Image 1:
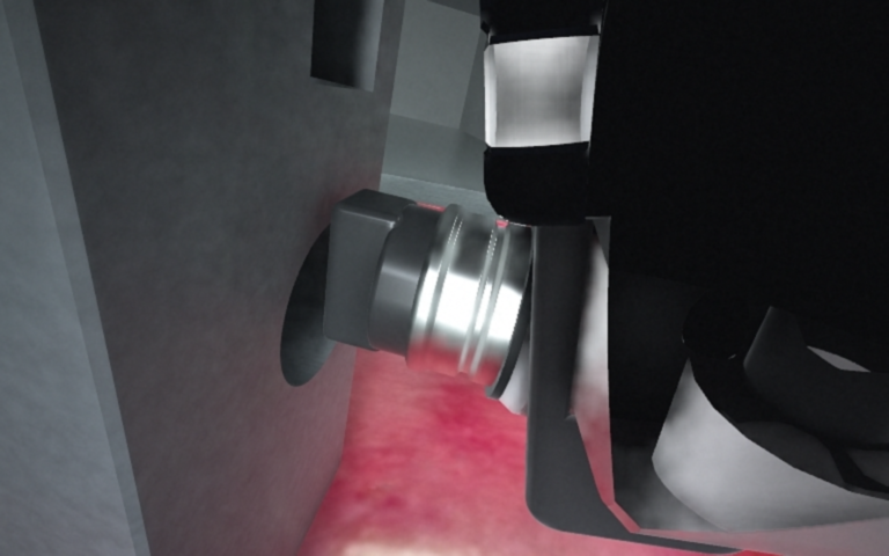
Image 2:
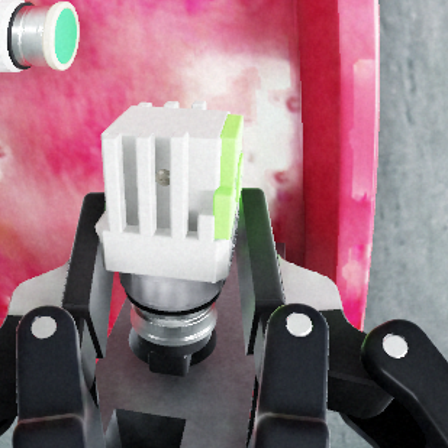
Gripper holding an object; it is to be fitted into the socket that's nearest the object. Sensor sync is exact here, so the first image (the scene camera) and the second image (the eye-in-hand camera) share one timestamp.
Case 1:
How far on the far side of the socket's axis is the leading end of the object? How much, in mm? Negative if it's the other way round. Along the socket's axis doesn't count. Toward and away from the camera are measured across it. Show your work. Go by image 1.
Image 1: leading end at (340, 262), socket at (327, 300)
Image 2: leading end at (174, 351), socket at (172, 337)
Let g be the gap along the axis, d the offset away from image 1's camera, and s the offset downward in image 1
s ≈ -6.3 mm
In image 1 it looks 0.1 mm out along the axis: 0.95 g + 0.32 d + 0.02 s = 0.1
In image 2 it looks 0.4 mm across the axis (right is positive): -0.73 d + 0.68 s = 0.4
Solving: g = 2.4 mm, d = -6.4 mm
Answer: -6.4
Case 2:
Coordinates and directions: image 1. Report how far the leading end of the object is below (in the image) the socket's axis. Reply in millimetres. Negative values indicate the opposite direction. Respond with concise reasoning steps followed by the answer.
Leading end at (340, 262), socket at (327, 300)
Gap along the axis ≈ 2.3 mm
Pushed straight in, it lands at (325, 258)
Its miss has a component of 40.4 px toward the top of the picture
Scale that way ≈ 6.41 px/mm
Offset = 40.4 / 6.41 = 6.3 mm
Answer: -6.3
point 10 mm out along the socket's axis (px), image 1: (385, 316)
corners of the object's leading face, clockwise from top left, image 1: (328, 201), (361, 185), (348, 305), (318, 340)
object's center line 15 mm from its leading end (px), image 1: (437, 287)
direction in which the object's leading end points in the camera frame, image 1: [-0.97, -0.25, 0.07]
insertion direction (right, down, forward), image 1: [-0.96, -0.26, 0.06]
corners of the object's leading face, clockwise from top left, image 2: (163, 326), (198, 330), (186, 379), (148, 373)
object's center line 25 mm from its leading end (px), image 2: (173, 286)
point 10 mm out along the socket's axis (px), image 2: (172, 313)
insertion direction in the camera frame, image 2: [-0.02, 0.88, 0.48]
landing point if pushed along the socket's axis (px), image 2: (174, 356)
